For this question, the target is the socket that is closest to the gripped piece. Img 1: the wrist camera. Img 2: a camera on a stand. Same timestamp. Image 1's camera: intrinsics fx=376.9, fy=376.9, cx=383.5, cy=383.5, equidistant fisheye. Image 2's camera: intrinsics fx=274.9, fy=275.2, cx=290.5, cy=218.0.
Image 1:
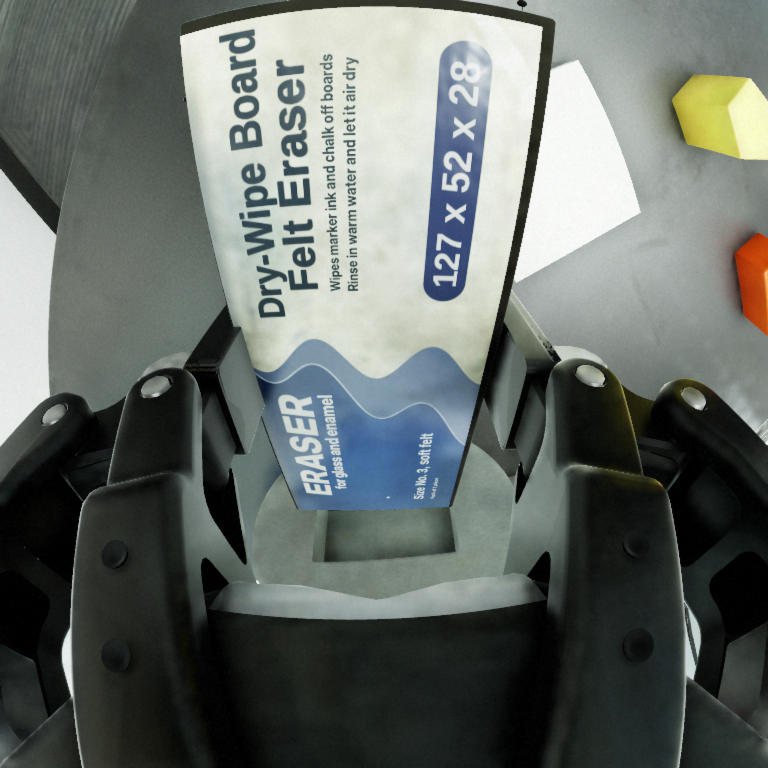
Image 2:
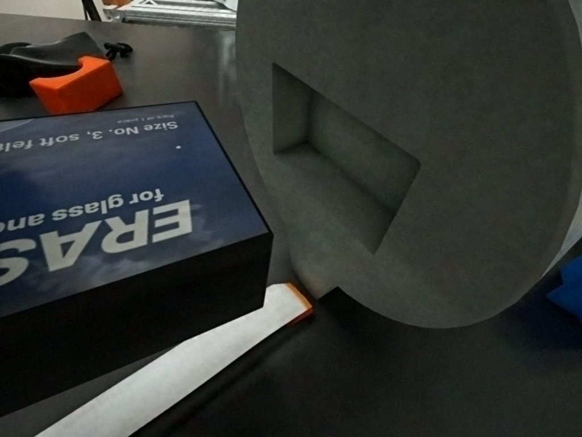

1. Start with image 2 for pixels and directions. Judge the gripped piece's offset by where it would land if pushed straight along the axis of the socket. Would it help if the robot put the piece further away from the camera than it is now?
No
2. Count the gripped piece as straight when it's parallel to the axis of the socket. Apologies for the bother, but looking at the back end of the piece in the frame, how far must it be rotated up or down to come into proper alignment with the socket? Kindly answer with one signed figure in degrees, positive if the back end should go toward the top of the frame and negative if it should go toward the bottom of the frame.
-9.5°
